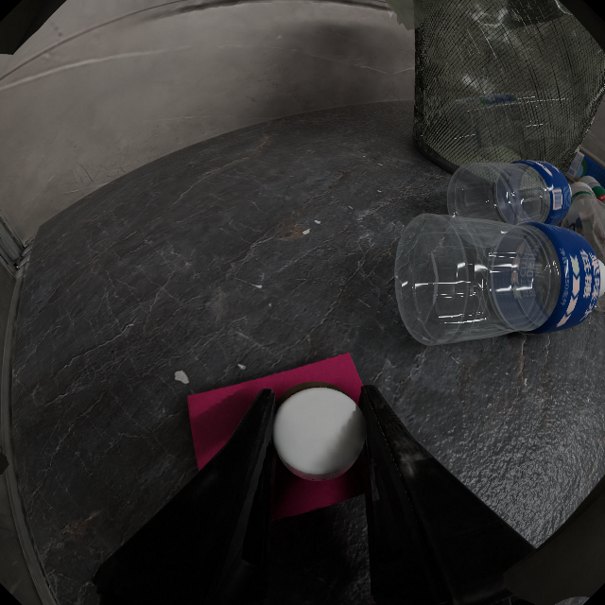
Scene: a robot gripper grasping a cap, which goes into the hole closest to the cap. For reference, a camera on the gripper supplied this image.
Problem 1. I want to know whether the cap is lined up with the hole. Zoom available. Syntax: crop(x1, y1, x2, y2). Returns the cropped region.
crop(190, 340, 430, 580)
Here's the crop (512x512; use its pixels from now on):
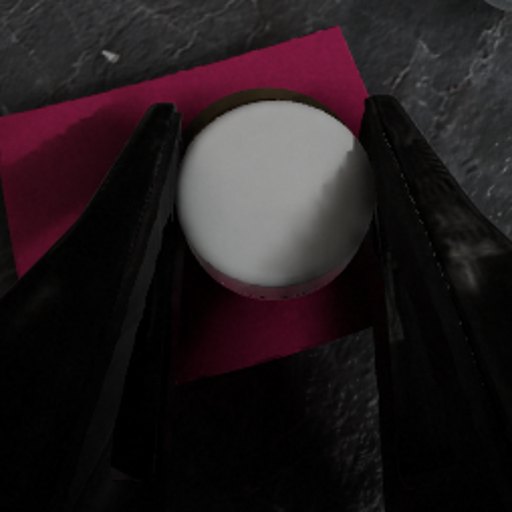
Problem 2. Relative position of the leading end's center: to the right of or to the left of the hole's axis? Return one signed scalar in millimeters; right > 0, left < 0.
1.4
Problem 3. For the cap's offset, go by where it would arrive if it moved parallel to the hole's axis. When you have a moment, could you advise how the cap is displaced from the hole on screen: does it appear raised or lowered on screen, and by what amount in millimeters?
Lowered, 8.1 mm
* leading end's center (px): [274, 214]
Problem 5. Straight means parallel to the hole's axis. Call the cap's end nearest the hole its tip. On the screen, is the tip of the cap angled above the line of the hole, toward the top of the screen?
No
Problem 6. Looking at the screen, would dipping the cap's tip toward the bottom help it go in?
No
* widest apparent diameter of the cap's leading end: 178 px
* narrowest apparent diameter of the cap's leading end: 165 px
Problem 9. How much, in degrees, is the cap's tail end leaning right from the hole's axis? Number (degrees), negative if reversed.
0
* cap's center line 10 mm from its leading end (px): [275, 198]
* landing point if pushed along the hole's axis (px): [274, 220]
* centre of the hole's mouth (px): [266, 178]
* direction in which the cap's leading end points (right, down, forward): [0.04, 0.67, 0.74]
